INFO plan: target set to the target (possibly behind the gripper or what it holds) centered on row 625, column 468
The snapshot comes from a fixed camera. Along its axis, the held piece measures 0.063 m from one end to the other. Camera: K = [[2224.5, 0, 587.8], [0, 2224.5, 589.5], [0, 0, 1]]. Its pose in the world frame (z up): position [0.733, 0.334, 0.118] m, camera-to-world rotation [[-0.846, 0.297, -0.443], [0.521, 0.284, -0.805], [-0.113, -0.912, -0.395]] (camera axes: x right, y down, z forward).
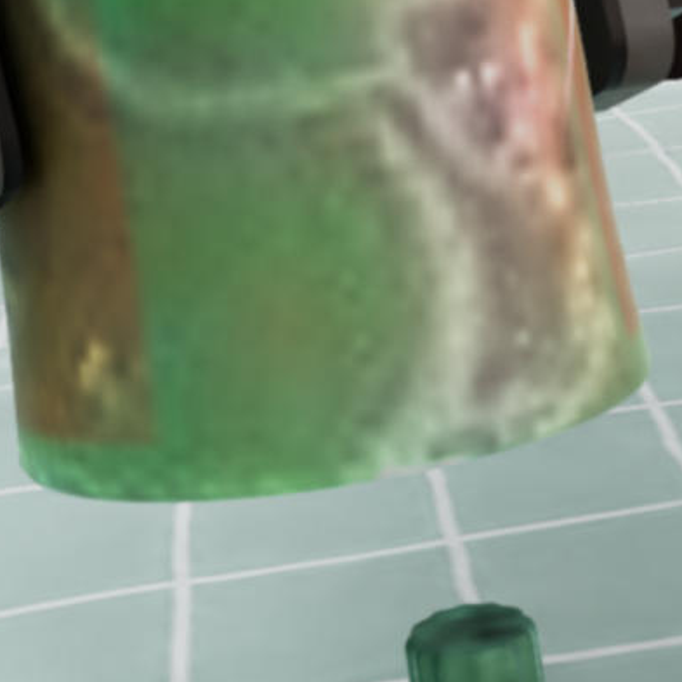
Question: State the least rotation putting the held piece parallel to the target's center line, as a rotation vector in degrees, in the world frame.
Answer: [-5, 2, 0]

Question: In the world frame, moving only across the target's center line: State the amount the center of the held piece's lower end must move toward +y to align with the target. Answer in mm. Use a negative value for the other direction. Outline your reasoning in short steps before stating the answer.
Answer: Move to the right ≈ 9.1 mm, along [-0.91, 0.41, 0.00]
Move away from the viewer ≈ -3.3 mm, along [-0.41, -0.91, 0.00]
y: 9.1 × 0.41 + -3.3 × -0.91 = 6.7 mm
Answer: 6.7

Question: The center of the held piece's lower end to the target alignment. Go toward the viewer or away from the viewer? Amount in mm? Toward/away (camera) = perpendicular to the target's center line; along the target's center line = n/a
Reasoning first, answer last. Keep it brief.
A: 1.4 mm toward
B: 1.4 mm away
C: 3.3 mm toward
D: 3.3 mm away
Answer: Leading end at [340, 415], target at [468, 625]
Gap along the axis ≈ 22.5 mm
Pushed straight on, it lands at [375, 626]
Its miss has a component of 13.4 px away from the viewer
Scale that way ≈ 4.02 px/mm
Offset = 13.4 / 4.02 = 3.3 mm
Answer: C

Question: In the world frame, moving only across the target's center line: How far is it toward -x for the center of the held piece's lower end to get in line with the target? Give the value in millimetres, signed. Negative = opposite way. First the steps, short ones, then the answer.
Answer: Move to the right ≈ 9.1 mm, along [-0.91, 0.41, 0.00]
Move away from the viewer ≈ -3.3 mm, along [-0.41, -0.91, 0.00]
x: 9.1 × -0.91 + -3.3 × -0.41 = -6.9 mm
Answer: 6.9

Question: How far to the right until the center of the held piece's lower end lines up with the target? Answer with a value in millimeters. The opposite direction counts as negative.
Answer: 9.1

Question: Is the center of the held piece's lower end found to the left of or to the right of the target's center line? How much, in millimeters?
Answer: 9.1 mm left

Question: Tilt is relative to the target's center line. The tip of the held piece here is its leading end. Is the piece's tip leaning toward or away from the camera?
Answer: It's leaning toward the camera.

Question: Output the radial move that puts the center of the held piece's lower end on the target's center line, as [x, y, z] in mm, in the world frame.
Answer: [-6.9, 6.7, 0.0]
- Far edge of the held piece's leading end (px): [336, 356]
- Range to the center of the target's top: 22.1 cm
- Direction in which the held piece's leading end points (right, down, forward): [0.13, 0.95, 0.30]
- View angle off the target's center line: 66°
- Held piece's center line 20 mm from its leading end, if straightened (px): [306, 211]
